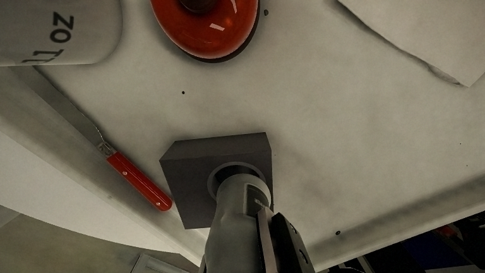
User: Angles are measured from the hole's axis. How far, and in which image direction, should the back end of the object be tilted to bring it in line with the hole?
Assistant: 2.6° to the right
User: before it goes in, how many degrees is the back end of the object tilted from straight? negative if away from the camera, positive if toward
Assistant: +11.9°
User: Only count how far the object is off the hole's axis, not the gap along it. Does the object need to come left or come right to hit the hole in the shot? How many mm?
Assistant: Left, 5.9 mm
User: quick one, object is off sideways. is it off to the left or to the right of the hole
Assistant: to the right
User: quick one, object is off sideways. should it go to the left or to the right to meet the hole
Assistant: to the left
